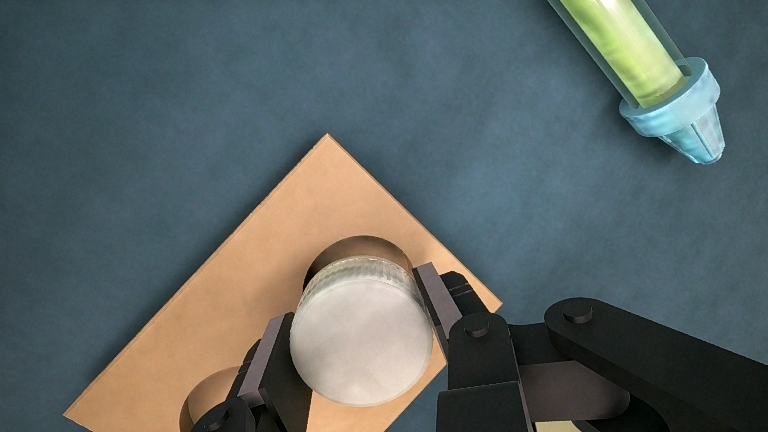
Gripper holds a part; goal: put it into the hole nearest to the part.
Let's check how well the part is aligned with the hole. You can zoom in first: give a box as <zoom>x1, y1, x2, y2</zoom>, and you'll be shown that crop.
<zoom>240, 190, 460, 410</zoom>
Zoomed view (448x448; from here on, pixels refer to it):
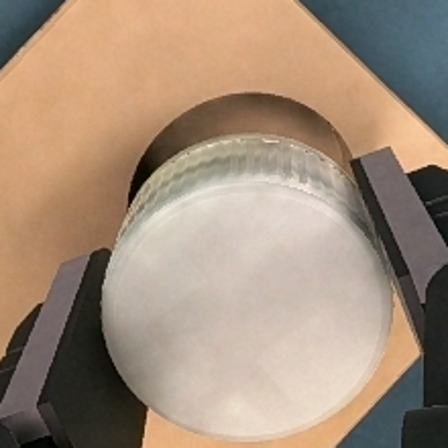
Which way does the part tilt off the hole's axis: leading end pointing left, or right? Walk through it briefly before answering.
Leading end at (250, 255)
10 mm back along its center line: (249, 286)
If it were straight, that would be at (260, 284)
The difference has a component of 11.0 px left
At about 6.86 px/mm, that's 11.0 / 6.86 = 1.6 mm
Its back end leans asin(1.6 / 10) = 9° that way, so its leading end points right
Answer: right
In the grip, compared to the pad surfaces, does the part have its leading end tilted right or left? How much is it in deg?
1 degree right
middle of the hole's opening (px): (247, 206)
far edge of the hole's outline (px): (284, 305)
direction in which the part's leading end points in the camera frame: [-0.05, -0.20, 0.98]
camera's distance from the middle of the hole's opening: 14.5 cm
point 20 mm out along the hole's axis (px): (266, 253)
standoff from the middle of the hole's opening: 19.9 mm
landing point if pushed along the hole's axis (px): (233, 208)
